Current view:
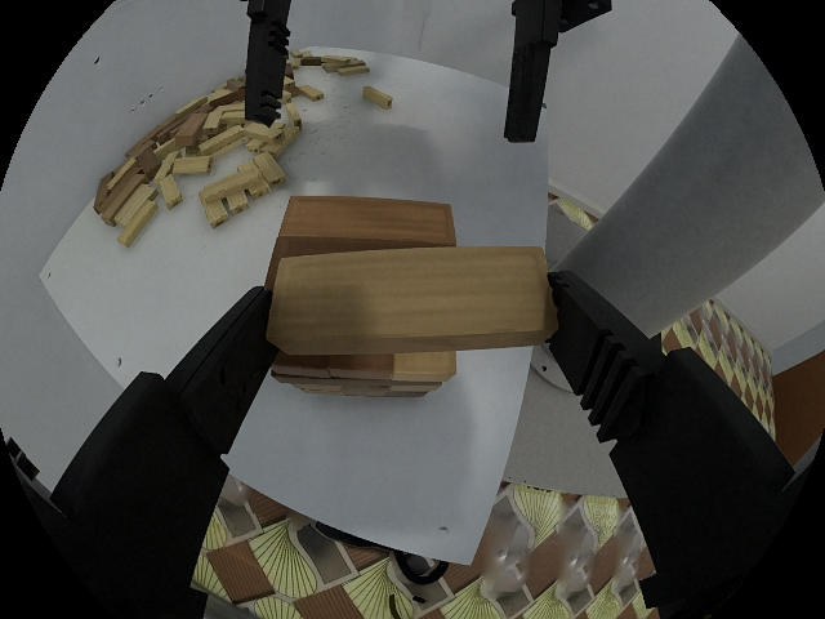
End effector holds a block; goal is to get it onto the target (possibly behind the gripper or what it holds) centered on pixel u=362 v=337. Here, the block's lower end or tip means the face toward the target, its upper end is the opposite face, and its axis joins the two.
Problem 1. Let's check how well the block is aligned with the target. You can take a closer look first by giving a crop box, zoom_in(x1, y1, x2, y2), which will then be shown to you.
zoom_in(190, 110, 560, 480)
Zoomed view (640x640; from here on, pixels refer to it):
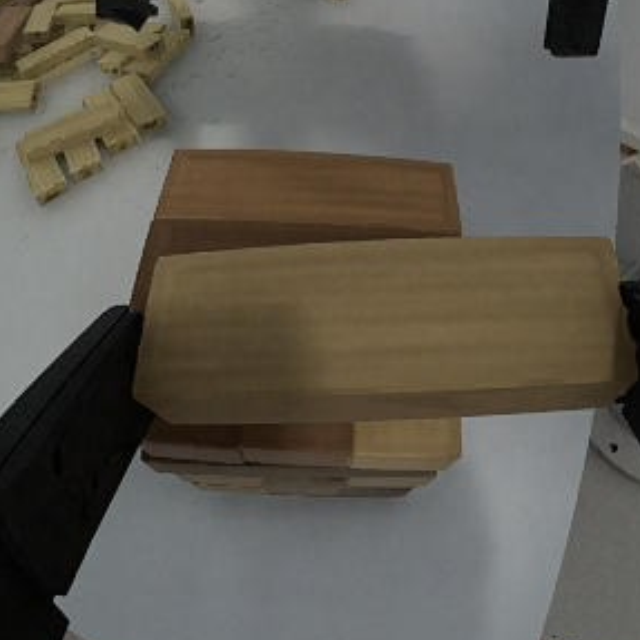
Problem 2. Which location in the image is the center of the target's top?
(298, 394)
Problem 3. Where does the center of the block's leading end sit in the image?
(386, 350)
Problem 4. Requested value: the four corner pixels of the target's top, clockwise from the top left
(248, 340), (355, 345), (354, 453), (237, 448)
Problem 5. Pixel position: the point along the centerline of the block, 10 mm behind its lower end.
(384, 319)
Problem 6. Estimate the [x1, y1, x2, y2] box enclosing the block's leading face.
[169, 280, 611, 425]
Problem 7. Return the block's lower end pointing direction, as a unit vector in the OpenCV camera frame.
[0.04, 0.41, 0.91]
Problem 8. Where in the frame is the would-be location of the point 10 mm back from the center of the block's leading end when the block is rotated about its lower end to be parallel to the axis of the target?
(397, 317)
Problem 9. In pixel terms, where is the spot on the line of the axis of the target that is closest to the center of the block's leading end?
(297, 330)
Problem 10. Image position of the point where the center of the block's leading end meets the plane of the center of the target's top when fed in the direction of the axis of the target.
(366, 409)
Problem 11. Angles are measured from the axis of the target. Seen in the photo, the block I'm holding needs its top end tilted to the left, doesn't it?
No
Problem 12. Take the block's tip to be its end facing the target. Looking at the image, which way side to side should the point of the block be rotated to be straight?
Left
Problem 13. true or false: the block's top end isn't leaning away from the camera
true
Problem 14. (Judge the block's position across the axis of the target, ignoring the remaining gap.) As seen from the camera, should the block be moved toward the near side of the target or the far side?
far
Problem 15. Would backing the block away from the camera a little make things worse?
No
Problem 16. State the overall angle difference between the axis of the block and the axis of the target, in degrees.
10.6°
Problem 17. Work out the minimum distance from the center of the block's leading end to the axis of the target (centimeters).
1.36 cm
